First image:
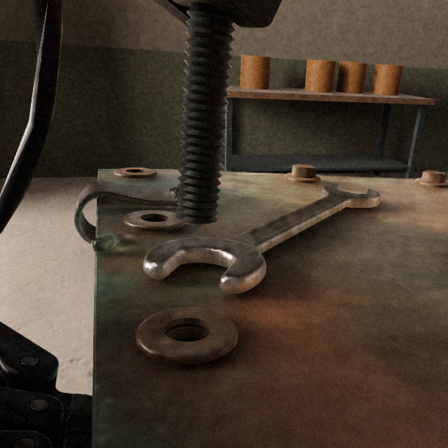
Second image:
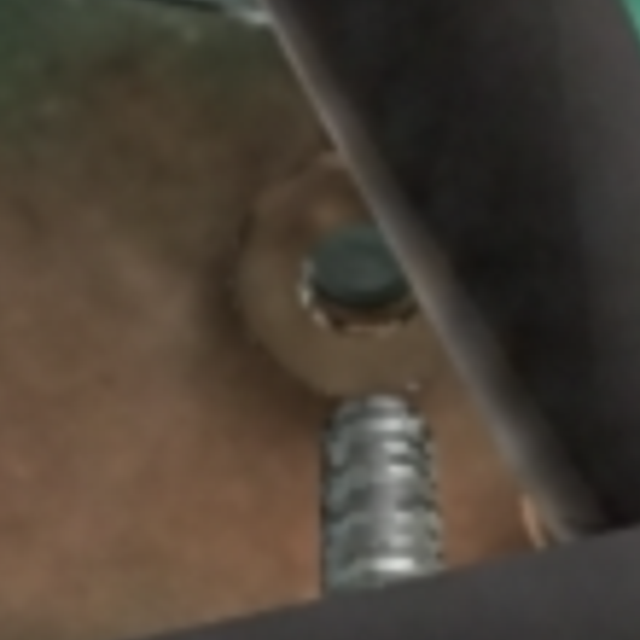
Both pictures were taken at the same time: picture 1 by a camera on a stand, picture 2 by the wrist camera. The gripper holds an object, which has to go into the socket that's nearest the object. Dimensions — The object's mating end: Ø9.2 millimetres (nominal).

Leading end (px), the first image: x=196, y=220
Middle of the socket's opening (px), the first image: x=187, y=329
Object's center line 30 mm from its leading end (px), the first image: x=207, y=68
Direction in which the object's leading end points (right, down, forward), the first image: [-0.14, 0.90, 0.40]
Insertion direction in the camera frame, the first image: [-0.10, 0.90, 0.43]
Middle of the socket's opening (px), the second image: x=363, y=281
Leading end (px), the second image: x=375, y=441
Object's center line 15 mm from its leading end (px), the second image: x=381, y=546
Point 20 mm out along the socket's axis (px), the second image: x=369, y=383
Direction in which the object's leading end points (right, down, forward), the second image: [-0.02, -0.52, 0.86]
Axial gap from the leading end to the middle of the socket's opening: 26.8 mm
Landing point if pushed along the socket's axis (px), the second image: x=368, y=297
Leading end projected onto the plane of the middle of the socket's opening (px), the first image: x=193, y=327
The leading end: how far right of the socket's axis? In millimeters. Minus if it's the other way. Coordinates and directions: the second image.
0.3
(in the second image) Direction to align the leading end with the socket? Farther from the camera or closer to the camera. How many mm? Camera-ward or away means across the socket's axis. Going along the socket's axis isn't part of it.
Closer, 1.6 mm
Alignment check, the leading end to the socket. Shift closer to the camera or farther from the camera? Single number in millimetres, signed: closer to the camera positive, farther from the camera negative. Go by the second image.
1.6
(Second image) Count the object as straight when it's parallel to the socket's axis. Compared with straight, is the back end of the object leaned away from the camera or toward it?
Away from the camera
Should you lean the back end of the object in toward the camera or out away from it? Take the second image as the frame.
toward
